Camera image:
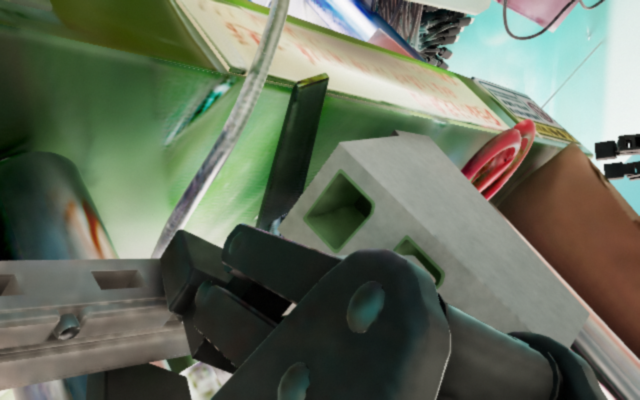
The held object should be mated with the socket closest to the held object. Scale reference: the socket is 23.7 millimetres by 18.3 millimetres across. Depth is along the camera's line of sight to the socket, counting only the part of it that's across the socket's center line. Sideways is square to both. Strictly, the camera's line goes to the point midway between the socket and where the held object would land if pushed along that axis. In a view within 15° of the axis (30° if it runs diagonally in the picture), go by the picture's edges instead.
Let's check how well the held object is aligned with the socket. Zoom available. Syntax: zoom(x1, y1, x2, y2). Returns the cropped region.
zoom(310, 190, 520, 400)
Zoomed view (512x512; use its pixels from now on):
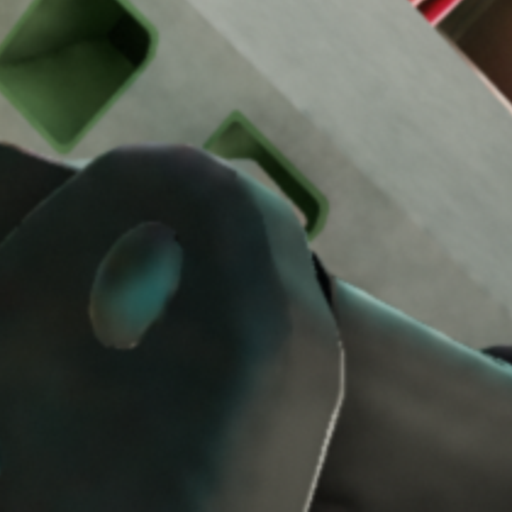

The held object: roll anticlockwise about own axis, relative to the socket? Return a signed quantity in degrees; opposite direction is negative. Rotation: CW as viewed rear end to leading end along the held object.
+1

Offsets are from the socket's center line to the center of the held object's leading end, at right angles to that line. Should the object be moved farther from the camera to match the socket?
Yes

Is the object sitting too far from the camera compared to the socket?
No

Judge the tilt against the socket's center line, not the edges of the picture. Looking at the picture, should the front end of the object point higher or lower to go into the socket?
higher
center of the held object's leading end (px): (240,233)
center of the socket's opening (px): (230,221)
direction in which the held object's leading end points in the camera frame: [0.56, 0.06, 0.83]
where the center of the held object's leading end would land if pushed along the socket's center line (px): (265,218)
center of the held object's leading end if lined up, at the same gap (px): (204,235)
